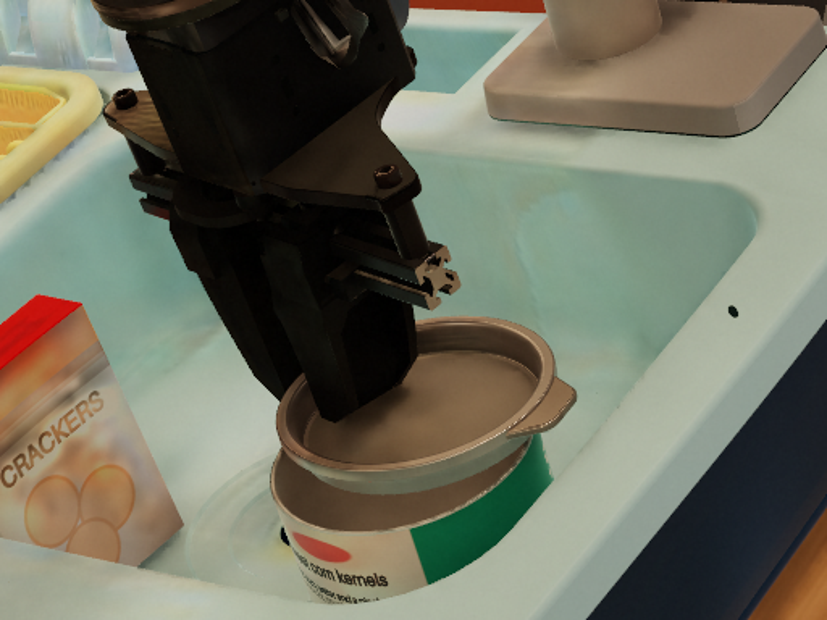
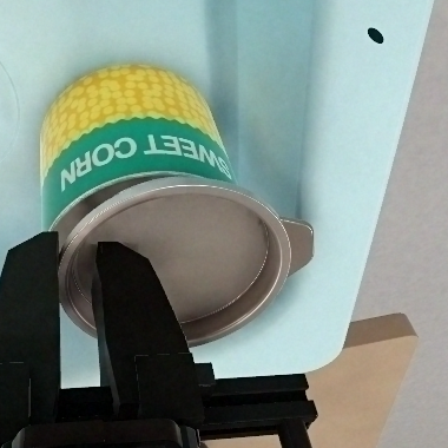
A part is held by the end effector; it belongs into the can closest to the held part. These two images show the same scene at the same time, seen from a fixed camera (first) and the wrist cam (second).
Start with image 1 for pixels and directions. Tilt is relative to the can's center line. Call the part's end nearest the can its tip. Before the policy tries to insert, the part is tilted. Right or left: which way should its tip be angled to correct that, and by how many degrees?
Right, 2 degrees
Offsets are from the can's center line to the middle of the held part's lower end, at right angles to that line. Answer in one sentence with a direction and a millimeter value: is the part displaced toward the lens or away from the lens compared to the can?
It is displaced 1.4 mm toward the lens.
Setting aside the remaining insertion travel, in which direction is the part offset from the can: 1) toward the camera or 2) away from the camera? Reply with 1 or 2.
1
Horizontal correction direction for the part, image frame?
left
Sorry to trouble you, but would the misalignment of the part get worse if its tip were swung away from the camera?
No
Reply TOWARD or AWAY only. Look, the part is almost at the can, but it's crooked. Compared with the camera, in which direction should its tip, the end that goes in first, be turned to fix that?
AWAY
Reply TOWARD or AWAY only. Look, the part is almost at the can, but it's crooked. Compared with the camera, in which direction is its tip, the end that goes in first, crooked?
TOWARD
